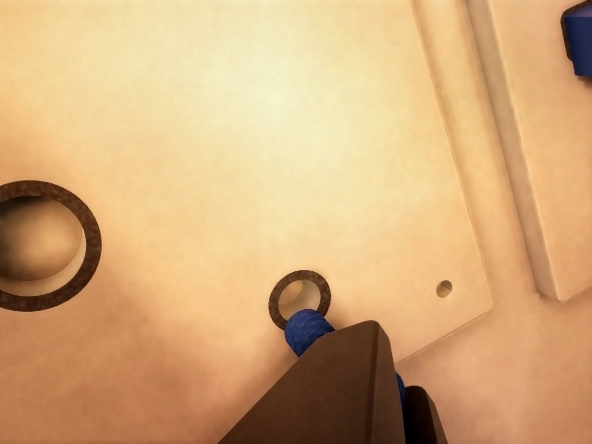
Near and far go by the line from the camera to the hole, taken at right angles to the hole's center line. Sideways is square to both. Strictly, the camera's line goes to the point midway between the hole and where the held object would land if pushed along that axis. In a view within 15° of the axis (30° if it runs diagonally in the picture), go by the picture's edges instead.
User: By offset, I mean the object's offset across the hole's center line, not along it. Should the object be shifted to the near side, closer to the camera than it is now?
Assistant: Yes

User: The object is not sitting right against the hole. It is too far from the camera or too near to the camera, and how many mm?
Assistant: Too far from the camera, by 3.3 mm.

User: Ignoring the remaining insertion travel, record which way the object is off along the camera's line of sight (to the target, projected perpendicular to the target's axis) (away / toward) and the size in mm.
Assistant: Away, 3.3 mm

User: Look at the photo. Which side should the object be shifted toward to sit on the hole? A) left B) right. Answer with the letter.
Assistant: B

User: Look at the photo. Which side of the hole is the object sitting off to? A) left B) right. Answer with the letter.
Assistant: A

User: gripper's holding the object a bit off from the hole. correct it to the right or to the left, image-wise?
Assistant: to the right
